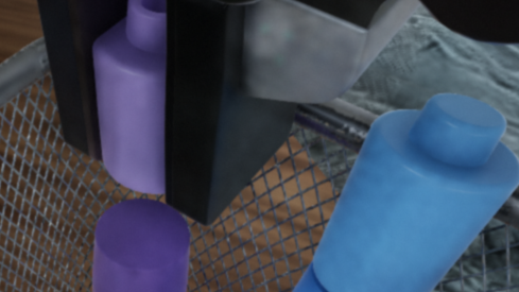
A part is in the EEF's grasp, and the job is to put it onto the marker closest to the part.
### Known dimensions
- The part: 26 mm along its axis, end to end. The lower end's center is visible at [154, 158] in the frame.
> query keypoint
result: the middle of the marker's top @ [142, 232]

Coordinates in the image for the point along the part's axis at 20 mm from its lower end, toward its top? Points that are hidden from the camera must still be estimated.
[163, 41]

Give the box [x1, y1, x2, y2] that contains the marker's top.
[95, 197, 190, 271]

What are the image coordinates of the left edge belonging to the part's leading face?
[102, 155]

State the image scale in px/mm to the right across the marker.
6.2

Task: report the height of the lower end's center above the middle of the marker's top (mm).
13 mm

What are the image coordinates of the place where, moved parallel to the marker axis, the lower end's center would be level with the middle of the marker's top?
[148, 214]

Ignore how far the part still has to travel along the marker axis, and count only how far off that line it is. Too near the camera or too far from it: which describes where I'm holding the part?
Too far from it.

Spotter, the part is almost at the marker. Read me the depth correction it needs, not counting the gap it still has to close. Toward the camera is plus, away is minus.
+4 mm

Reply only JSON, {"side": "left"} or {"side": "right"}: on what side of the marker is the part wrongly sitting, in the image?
{"side": "right"}

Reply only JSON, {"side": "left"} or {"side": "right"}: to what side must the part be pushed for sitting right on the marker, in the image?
{"side": "left"}

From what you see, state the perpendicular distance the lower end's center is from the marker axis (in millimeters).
4 mm
